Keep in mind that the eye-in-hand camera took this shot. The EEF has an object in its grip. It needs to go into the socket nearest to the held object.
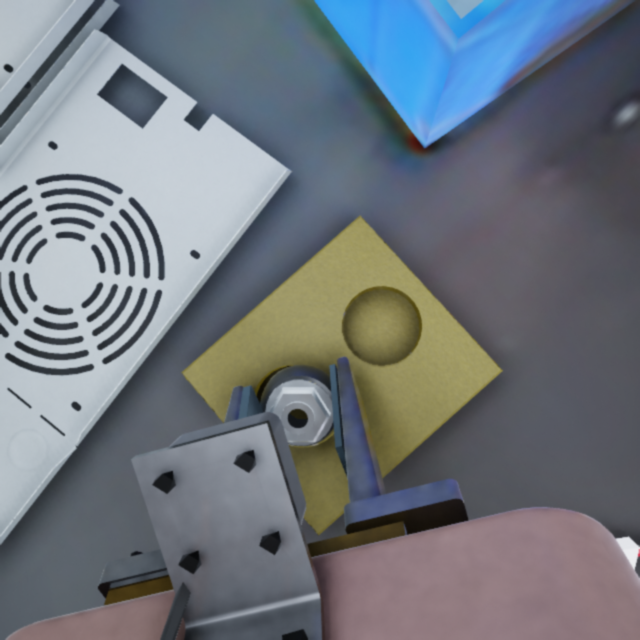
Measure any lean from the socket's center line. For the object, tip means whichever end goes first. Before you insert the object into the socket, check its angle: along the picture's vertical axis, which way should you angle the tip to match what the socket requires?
Down
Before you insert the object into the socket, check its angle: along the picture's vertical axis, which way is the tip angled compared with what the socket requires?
Up
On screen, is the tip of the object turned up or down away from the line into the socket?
up
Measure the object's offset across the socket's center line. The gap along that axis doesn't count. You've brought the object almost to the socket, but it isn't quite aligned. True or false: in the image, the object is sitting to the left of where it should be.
False
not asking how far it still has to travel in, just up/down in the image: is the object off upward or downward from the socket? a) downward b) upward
b
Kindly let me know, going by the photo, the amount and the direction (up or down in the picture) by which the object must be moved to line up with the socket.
Down, 1.0 mm
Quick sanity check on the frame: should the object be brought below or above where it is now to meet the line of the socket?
Below
